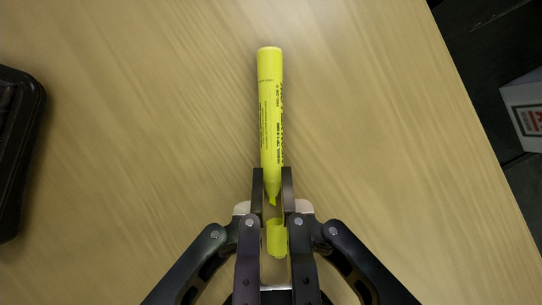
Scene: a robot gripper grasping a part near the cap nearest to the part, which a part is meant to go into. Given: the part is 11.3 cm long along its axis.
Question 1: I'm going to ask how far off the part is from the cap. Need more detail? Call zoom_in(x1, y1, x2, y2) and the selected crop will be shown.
zoom_in(220, 150, 320, 250)
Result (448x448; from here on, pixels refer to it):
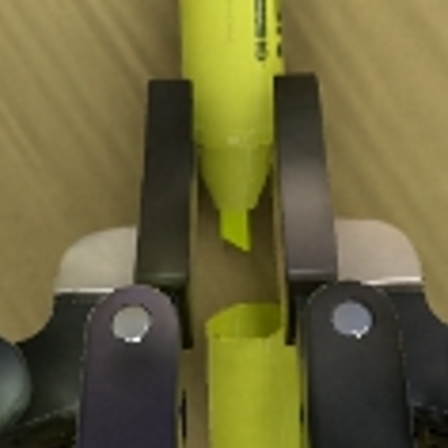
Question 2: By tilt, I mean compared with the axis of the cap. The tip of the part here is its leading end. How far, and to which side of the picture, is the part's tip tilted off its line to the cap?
6° to the left
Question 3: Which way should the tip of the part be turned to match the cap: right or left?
Right
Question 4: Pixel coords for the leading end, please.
(241, 248)
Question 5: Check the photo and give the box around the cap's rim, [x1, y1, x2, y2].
[211, 304, 286, 340]
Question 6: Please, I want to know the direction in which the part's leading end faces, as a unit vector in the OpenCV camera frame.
[0.02, 0.99, 0.12]
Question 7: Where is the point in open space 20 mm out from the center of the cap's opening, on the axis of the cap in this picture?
(234, 208)
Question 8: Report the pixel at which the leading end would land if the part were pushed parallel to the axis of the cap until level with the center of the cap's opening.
(250, 316)
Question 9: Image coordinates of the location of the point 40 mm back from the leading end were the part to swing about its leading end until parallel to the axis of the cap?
(212, 18)
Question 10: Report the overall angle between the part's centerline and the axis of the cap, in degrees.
6°
